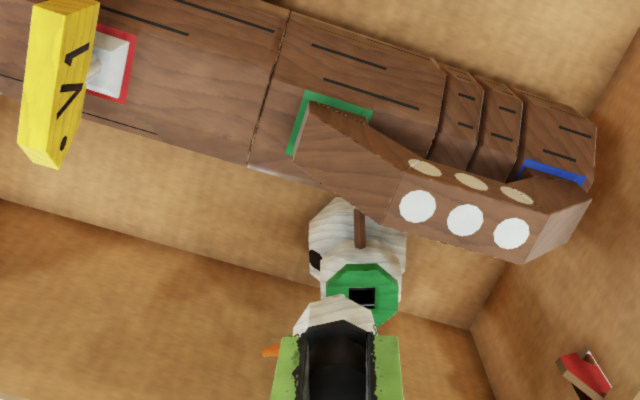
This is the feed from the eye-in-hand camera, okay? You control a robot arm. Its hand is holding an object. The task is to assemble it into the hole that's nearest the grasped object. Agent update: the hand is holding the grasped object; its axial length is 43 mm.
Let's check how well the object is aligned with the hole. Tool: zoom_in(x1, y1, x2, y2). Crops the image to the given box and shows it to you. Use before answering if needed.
zoom_in(230, 240, 390, 400)
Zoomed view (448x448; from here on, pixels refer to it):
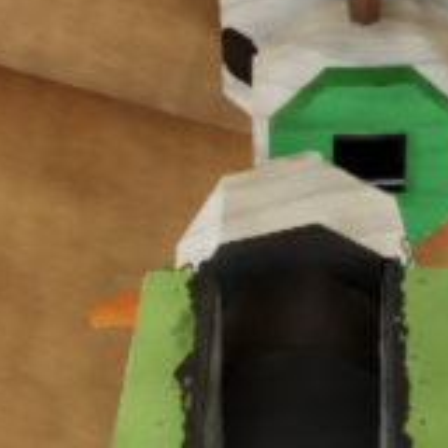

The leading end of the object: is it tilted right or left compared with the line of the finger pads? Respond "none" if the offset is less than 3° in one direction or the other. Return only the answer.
none

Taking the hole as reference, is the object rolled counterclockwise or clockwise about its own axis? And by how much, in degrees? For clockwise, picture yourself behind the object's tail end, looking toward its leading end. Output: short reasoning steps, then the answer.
Across its leading end, its midline runs from (267, 180) to (323, 168)
Matched to the hole, that would run from (266, 174) to (323, 173)
So it's rolled about 13° counterclockwise
Answer: 13° counterclockwise

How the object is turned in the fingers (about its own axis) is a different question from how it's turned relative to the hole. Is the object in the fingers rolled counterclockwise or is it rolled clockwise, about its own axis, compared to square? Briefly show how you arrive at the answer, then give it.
Across its leading end, its midline runs from (267, 180) to (323, 168)
Square in the fingers, that would run from (266, 174) to (323, 174)
So it's rolled about 14° counterclockwise
Answer: counterclockwise

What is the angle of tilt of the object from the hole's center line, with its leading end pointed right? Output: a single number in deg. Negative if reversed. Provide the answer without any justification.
0

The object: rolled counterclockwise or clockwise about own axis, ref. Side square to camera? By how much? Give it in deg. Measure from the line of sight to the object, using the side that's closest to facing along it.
13° counterclockwise

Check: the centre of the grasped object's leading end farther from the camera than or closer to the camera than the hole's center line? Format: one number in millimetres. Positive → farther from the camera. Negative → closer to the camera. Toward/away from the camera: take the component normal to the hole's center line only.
-6.2

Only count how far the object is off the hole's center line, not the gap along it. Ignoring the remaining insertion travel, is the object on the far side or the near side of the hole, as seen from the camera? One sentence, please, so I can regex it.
It is on the near side.

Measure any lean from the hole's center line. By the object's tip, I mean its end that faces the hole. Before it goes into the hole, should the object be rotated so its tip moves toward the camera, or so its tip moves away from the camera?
It should be rotated so its tip moves toward the camera.

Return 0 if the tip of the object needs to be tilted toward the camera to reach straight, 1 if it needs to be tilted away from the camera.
0
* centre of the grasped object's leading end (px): (295, 174)
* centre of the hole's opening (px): (370, 170)
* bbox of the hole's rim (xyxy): [328, 134, 412, 204]
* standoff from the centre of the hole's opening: 8.5 mm
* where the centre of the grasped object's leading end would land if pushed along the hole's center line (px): (293, 133)
